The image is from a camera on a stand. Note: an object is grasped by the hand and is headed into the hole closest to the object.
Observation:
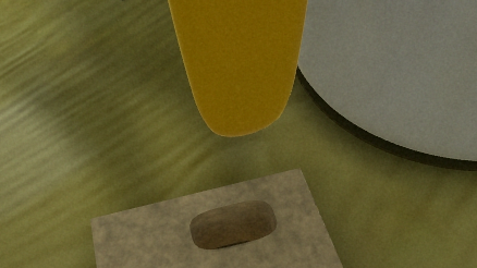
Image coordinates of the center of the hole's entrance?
(232, 224)
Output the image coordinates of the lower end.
(244, 127)
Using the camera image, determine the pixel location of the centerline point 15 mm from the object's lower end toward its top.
(242, 73)
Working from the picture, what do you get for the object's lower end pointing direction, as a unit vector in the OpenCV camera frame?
[0.16, 0.54, 0.83]
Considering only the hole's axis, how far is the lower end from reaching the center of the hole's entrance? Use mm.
33 mm
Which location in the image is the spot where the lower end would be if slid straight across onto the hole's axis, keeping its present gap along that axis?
(230, 150)
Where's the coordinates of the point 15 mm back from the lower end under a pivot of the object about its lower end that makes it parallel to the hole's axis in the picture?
(245, 75)
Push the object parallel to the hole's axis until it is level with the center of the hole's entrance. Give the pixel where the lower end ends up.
(243, 205)
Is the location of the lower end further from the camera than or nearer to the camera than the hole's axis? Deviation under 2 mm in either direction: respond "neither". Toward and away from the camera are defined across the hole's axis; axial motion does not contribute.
further
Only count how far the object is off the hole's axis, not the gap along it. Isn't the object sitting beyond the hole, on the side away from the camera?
Yes
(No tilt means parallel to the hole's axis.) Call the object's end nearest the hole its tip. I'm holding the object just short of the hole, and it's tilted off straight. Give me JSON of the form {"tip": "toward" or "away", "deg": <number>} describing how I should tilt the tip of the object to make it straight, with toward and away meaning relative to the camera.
{"tip": "away", "deg": 2}
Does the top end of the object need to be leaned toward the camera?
Yes
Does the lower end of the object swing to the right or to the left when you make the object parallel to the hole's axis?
left
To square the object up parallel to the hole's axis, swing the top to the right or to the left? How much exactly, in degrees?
2° right
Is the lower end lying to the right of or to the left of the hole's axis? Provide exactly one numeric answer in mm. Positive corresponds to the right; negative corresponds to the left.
+3
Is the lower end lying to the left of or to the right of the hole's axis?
right
